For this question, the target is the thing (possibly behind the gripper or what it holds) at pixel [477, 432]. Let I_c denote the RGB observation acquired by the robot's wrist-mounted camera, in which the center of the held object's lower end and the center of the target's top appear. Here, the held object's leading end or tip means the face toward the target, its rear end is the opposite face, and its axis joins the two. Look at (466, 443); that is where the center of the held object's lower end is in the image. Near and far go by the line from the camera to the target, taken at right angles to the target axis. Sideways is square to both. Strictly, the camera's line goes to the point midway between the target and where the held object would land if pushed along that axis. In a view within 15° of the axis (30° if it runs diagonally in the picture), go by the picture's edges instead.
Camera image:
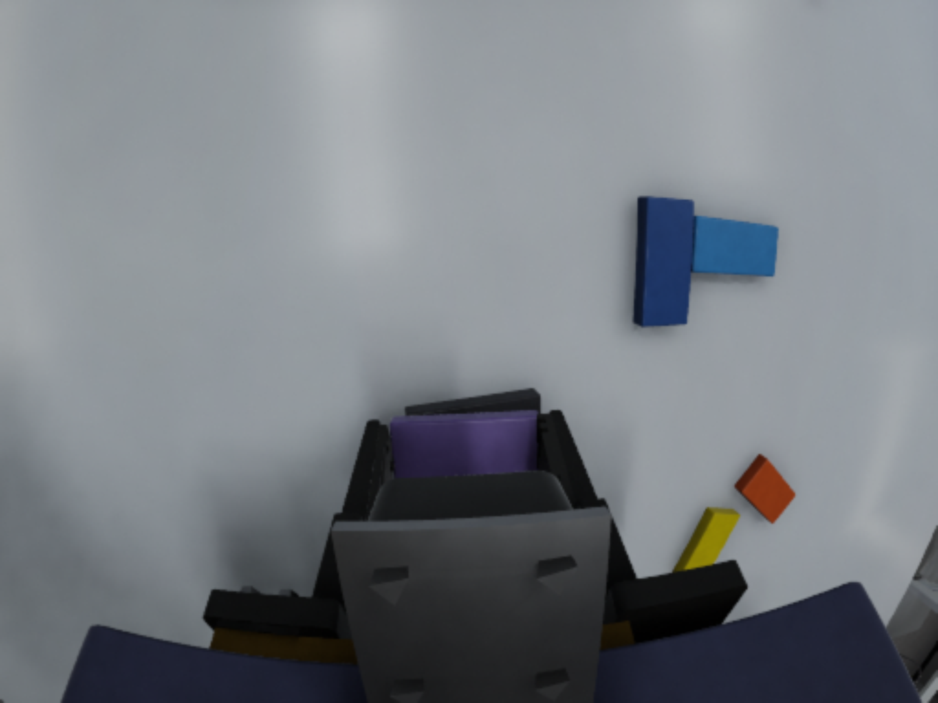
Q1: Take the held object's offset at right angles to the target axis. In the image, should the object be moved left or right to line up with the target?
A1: Right
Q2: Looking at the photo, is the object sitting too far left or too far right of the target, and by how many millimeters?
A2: Too far left, 4.6 mm
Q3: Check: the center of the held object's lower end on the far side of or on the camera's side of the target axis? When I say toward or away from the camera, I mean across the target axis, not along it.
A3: camera's side
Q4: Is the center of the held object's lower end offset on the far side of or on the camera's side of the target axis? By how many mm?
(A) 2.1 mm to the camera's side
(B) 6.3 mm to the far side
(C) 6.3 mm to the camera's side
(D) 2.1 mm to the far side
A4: A
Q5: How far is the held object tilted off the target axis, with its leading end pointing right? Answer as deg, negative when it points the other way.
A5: 7
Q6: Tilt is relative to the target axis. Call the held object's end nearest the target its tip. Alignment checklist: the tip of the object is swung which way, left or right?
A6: right
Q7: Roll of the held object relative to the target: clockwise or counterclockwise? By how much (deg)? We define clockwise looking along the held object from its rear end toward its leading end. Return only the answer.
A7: 3° clockwise
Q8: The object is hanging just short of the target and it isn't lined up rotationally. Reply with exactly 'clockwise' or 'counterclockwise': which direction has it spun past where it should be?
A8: clockwise
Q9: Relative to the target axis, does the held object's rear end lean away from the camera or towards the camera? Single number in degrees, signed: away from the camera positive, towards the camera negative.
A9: -9
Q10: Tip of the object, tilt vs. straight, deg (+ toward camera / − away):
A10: -9°
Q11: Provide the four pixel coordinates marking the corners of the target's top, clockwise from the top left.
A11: (404, 413), (542, 393), (542, 448), (412, 470)
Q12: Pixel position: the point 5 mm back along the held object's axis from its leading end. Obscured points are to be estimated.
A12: (466, 450)
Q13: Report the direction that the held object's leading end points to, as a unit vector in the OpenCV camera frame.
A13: [-0.03, -0.19, 0.98]
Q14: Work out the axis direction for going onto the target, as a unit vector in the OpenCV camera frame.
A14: [-0.21, -0.27, 0.94]
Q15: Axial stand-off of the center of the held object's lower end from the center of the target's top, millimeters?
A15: 7.0 mm
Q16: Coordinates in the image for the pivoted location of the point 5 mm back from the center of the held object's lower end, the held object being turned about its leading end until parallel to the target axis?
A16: (469, 451)
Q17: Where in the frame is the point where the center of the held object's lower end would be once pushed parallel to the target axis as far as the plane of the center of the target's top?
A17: (461, 433)
